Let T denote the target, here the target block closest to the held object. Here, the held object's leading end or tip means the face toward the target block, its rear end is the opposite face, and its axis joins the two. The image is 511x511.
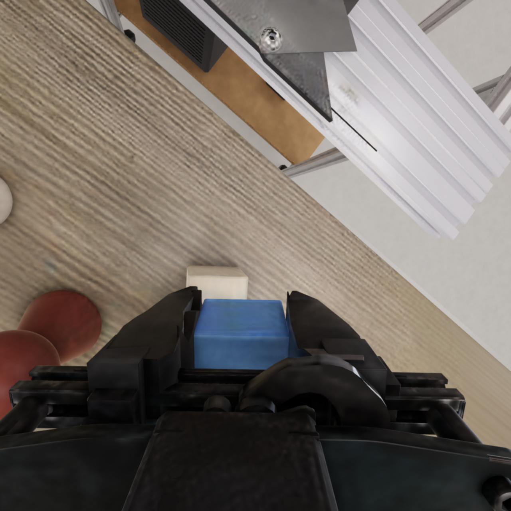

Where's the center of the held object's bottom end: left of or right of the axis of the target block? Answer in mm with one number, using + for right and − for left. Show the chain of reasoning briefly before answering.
Leading end at (241, 367), target block at (215, 335)
Gap along the axis ≈ 35.9 mm
Pushed straight on, it lands at (229, 334)
Its miss has a component of 13.6 px right
Scale that way ≈ 2.04 px/mm
Offset = 13.6 / 2.04 = 6.7 mm
Answer: 6.7
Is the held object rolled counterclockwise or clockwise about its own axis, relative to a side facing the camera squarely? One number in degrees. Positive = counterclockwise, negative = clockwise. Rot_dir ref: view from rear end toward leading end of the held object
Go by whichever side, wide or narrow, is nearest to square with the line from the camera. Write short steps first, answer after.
Across its leading end, its midline runs from (205, 367) to (278, 368)
Square to the camera, that would run from (205, 366) to (278, 369)
So it's rolled about 2° counterclockwise
Answer: 2
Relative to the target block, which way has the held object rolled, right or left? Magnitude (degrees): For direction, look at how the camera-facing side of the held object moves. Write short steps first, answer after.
Across its leading end, its midline runs from (205, 367) to (278, 368)
Matched to the target block, that would run from (205, 365) to (278, 370)
So it's rolled about 3° left
Answer: left, 3°
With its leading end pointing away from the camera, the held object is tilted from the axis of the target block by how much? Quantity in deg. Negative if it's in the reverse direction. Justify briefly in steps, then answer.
Leading end at (241, 367)
10 mm back along its center line: (241, 383)
If it were straight, that would be at (246, 380)
The difference has a component of 1.8 px farther from the camera
At about 2.52 px/mm, that's 1.8 / 2.52 = 0.7 mm
Its rear end leans asin(0.7 / 10) = 4° that way, so its leading end points closer to the camera
Answer: -4
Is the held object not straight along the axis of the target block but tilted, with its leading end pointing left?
no
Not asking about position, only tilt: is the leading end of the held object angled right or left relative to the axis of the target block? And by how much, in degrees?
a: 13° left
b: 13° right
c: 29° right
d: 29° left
b
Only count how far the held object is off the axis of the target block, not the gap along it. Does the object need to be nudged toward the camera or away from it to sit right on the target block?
Toward it
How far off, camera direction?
2.2 mm too far from the camera.
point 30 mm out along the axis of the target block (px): (222, 362)
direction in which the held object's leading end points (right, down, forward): [-0.01, -0.26, 0.97]
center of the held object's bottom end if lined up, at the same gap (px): (224, 368)
